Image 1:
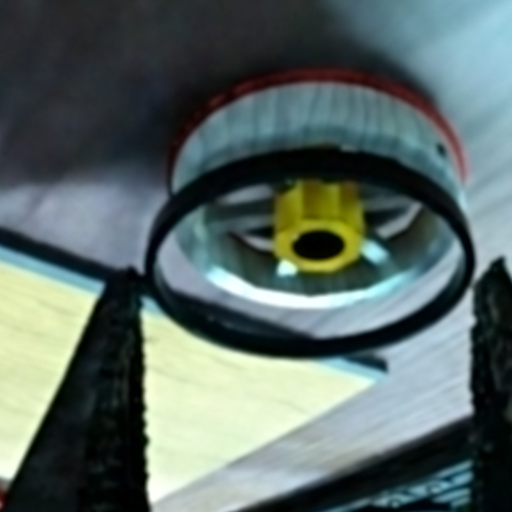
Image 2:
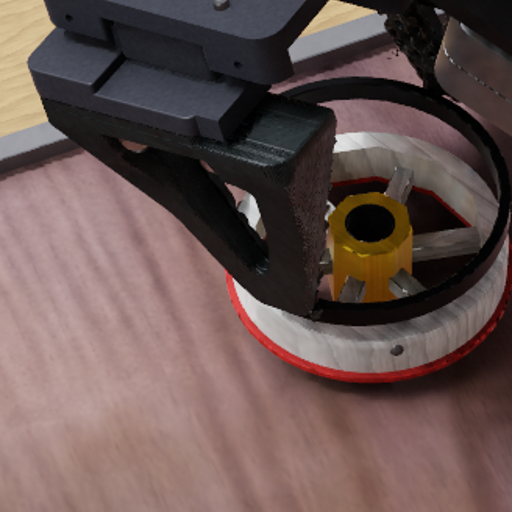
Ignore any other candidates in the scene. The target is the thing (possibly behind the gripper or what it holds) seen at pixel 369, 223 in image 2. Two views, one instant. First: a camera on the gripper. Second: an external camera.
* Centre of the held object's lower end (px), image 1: [309, 263]
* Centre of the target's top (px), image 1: [319, 246]
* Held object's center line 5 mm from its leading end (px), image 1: [310, 282]
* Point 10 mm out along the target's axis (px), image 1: [320, 284]
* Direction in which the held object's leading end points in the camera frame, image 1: [-0.05, -0.81, 0.59]
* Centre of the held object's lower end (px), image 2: [358, 206]
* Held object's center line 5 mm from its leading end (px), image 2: [358, 192]
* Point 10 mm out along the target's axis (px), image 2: [370, 196]
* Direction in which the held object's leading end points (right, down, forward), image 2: [0.02, 0.65, 0.76]
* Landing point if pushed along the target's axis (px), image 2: [358, 210]
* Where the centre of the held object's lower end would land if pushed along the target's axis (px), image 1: [309, 258]
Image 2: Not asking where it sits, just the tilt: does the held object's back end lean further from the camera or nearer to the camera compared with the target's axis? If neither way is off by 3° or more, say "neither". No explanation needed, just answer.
neither
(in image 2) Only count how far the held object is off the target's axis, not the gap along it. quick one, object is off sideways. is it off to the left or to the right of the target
to the left
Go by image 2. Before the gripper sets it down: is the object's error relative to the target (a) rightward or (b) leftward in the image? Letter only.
b
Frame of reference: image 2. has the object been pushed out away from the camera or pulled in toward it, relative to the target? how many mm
pushed out away from the camera, 3.9 mm
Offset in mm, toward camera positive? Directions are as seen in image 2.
-3.9 mm
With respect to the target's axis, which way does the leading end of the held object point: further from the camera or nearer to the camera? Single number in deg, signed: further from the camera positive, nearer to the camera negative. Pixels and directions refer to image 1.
0
